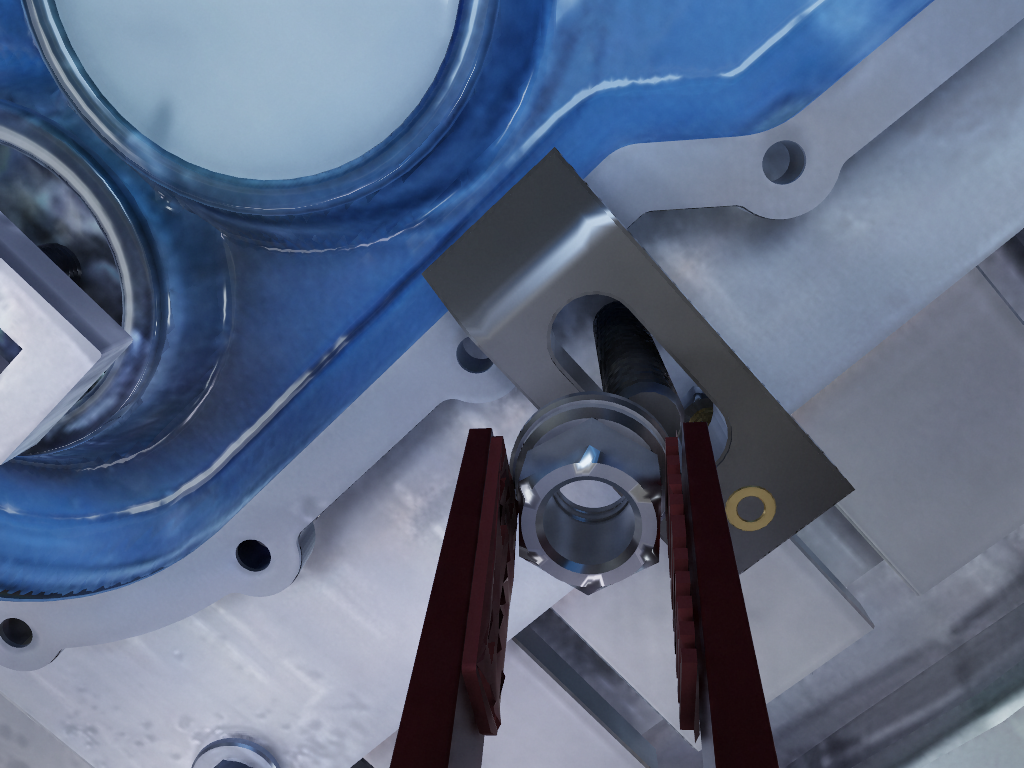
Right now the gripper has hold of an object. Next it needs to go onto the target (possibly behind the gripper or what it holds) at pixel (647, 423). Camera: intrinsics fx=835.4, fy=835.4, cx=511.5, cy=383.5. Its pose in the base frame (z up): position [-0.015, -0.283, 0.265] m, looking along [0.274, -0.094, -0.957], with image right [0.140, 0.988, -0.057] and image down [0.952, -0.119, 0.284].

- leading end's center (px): (592, 471)
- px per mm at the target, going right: 5.3
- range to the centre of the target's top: 16.3 cm
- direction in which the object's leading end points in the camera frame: [0.12, -0.26, 0.96]
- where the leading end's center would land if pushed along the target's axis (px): (592, 465)
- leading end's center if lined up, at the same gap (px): (649, 427)

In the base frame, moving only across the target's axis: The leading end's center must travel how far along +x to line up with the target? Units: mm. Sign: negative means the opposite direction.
-7.5

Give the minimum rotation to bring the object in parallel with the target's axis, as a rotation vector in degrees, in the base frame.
[-3, 2, 0]

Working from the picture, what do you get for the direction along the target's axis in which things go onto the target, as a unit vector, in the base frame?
[0.00, 0.00, -1.00]

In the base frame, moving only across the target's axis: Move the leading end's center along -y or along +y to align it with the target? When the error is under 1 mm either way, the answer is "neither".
+y

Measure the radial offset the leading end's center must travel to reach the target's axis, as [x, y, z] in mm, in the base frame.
[-7.5, 11.5, 0.0]

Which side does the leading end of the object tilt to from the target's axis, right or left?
right

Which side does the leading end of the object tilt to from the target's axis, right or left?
right

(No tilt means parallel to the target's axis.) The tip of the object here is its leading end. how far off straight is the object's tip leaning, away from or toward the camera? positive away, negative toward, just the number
+2°

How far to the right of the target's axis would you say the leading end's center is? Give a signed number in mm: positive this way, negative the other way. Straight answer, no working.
-12.0

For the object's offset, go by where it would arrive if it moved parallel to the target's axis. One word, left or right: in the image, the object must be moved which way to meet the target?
right

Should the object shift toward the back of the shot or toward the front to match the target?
Toward the front
